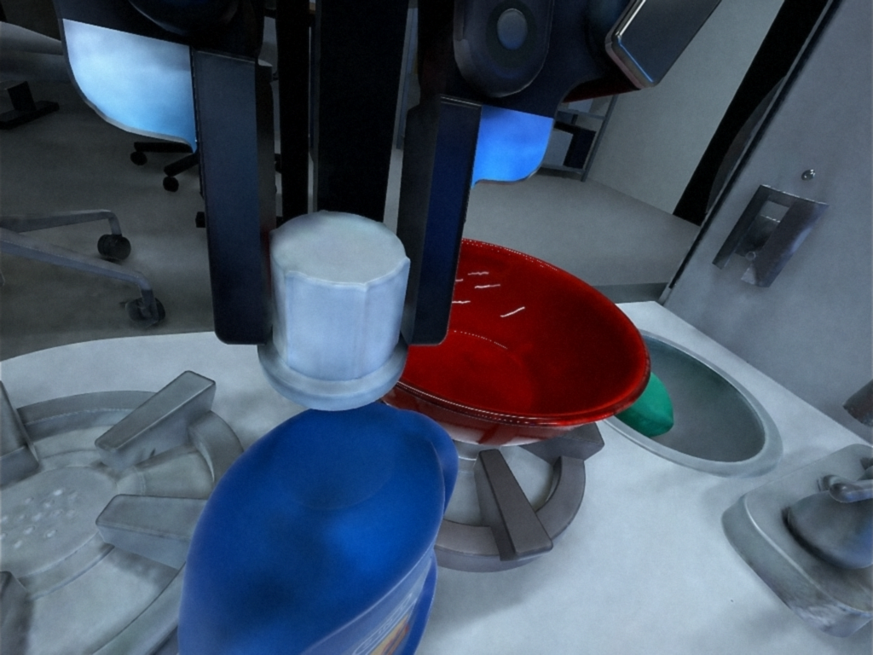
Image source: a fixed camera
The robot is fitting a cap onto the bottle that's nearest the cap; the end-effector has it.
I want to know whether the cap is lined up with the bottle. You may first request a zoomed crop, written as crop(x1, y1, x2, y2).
crop(170, 180, 590, 600)
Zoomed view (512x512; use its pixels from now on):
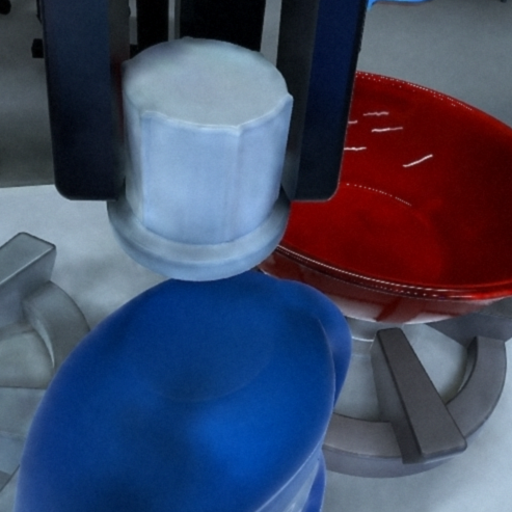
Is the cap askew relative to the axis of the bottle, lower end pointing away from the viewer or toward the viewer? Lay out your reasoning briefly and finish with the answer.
If it were straight, the cap would be seen about 51° from end-on
It's seen about 41° from end-on
Its rear end leans 51 - 41 = 10° toward the viewer, so its lower end points away from the viewer
So: Away
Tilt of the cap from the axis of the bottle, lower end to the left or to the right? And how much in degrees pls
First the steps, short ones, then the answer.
Lower end at (202, 209)
20 mm back along its center line: (207, 103)
If it were straight, that would be at (209, 89)
The difference has a component of 0.7 px to the left
At about 8.13 px/mm, that's 0.7 / 8.13 = 0.1 mm
Its rear end leans asin(0.1 / 20) = 0° that way
So: 0 degrees
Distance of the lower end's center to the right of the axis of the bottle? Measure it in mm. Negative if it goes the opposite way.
-1.6
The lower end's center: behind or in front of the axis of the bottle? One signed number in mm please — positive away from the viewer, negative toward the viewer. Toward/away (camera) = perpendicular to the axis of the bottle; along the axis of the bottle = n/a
8.6
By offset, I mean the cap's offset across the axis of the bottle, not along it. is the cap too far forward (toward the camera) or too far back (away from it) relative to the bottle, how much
too far back, 8.6 mm
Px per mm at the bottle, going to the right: 6.4
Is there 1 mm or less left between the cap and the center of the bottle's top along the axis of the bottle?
No
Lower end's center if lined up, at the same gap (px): (211, 249)
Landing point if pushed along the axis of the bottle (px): (197, 290)
